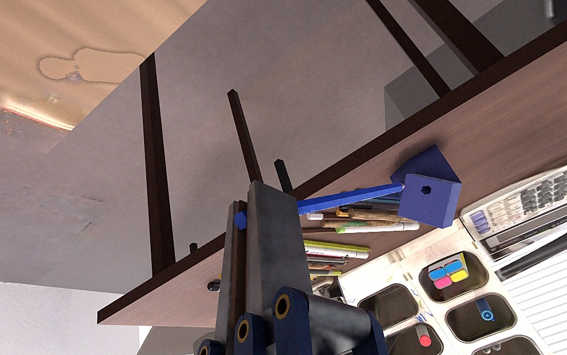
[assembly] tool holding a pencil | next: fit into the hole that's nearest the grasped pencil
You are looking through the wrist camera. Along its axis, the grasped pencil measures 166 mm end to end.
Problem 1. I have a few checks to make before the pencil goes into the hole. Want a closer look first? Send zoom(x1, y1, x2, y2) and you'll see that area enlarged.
zoom(380, 130, 480, 230)
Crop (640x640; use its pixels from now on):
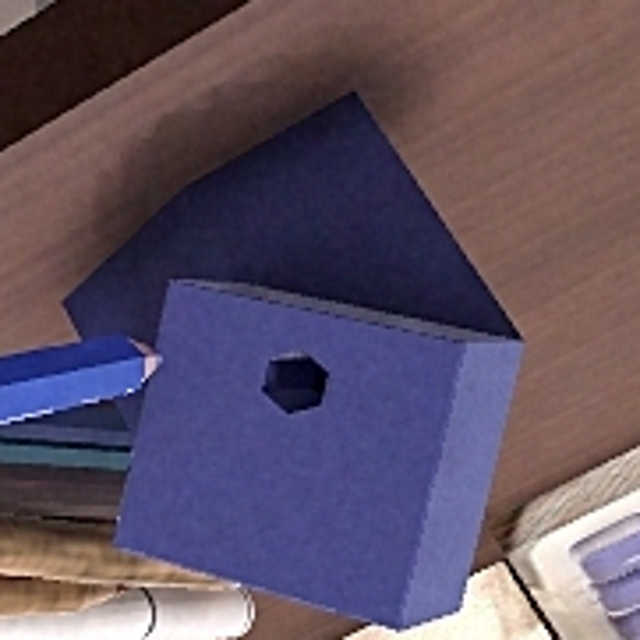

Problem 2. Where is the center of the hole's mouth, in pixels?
[294, 382]

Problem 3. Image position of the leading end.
[157, 356]

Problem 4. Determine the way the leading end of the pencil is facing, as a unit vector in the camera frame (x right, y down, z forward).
[0.65, -0.07, 0.76]

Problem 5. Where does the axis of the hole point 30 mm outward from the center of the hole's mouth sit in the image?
[207, 386]

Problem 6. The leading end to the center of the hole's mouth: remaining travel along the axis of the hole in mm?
31 mm

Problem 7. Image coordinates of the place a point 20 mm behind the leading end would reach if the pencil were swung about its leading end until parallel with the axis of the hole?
[88, 358]

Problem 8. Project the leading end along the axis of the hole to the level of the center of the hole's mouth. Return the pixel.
[252, 354]

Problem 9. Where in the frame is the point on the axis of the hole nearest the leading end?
[202, 386]

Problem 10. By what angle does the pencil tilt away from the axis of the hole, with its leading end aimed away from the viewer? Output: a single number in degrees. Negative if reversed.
0

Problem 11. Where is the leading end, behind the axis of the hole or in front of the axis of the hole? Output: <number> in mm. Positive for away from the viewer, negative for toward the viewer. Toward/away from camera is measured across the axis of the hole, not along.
5

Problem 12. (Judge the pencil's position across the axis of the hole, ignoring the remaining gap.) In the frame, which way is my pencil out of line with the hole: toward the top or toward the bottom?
top

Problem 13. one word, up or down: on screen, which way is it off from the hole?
up

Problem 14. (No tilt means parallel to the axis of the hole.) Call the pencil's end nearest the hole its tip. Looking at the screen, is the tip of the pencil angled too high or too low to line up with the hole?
Too high

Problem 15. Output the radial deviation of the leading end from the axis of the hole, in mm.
6 mm
